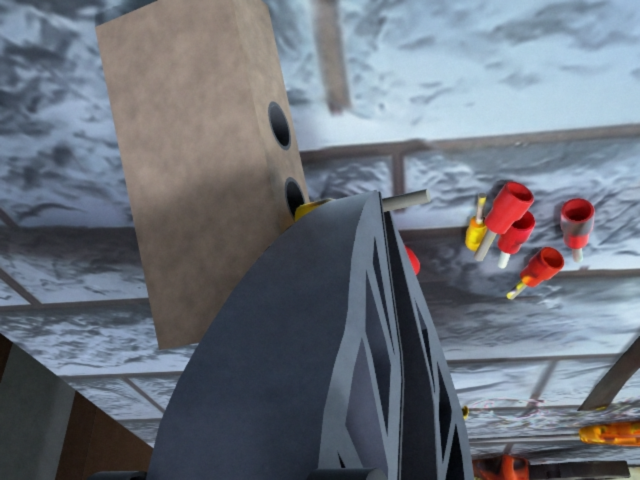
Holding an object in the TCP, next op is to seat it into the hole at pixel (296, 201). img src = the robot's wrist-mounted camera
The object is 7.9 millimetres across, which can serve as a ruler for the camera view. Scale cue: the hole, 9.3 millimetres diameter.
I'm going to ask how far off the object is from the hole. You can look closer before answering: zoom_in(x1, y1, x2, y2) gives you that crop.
zoom_in(240, 120, 440, 320)
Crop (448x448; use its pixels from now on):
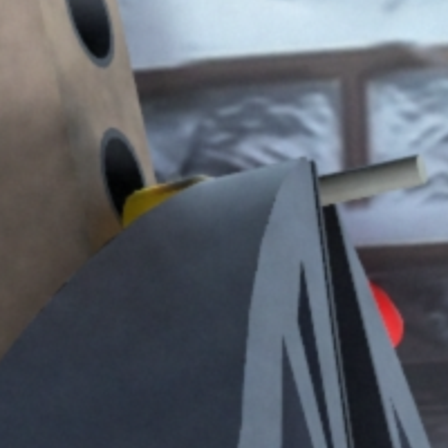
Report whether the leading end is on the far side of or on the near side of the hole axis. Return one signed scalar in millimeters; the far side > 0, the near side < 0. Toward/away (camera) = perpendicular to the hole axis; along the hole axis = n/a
-5.9
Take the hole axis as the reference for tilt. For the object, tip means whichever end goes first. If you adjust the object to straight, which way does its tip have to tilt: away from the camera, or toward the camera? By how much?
Toward the camera, 7 degrees
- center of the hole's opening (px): (125, 183)
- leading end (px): (143, 233)
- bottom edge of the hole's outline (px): (137, 229)
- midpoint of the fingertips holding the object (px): (207, 205)
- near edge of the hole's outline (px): (107, 186)
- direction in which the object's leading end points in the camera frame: [-0.87, 0.20, 0.45]
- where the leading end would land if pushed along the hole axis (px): (116, 239)
